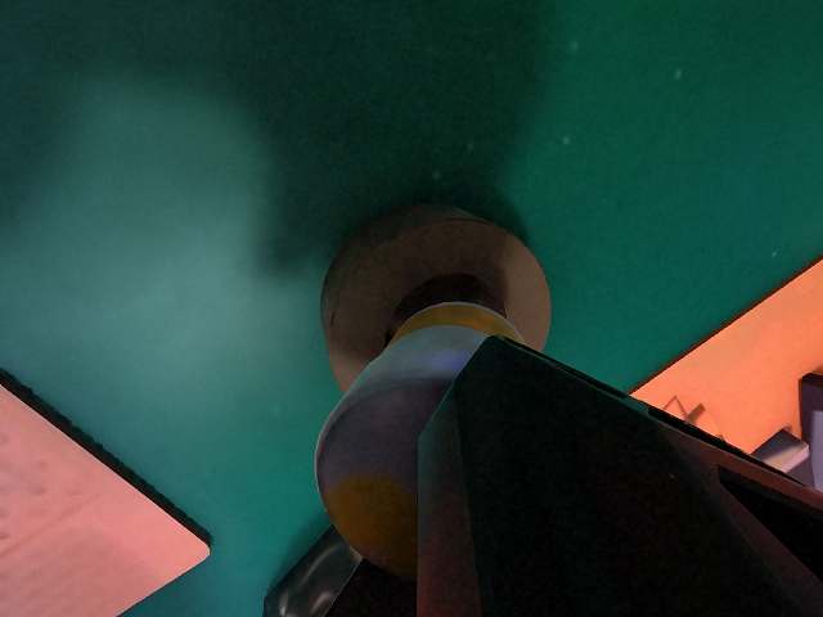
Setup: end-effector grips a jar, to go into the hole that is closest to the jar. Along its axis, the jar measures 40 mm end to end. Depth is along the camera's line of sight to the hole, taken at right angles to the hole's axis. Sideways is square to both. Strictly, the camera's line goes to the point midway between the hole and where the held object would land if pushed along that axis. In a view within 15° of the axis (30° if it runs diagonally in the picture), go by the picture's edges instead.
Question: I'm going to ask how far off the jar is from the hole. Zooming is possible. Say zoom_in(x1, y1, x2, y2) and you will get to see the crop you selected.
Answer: zoom_in(280, 140, 600, 460)
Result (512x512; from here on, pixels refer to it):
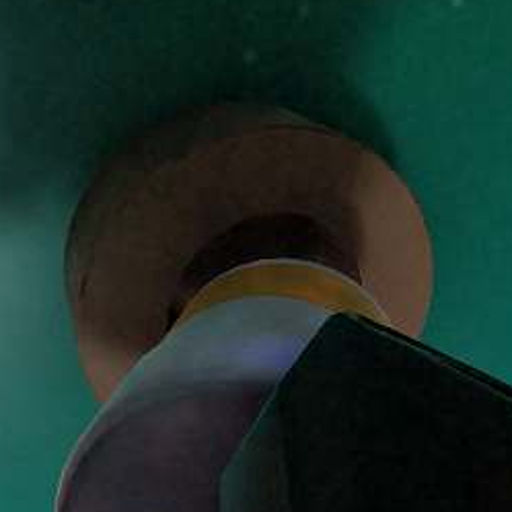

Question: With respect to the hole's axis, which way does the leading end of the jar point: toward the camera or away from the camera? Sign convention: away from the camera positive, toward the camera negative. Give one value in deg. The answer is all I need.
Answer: 21

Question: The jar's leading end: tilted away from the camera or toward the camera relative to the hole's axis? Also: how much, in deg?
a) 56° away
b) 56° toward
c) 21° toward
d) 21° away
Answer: d

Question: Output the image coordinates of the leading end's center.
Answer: [283, 366]

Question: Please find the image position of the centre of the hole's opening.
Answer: [267, 314]

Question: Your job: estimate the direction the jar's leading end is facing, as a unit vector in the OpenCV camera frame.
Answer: [0.20, -0.30, 0.93]

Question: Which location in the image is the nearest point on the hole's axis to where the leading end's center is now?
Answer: [305, 361]

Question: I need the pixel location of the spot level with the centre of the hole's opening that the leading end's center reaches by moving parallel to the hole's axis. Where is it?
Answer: [247, 318]

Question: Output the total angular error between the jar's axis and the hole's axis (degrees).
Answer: 28°
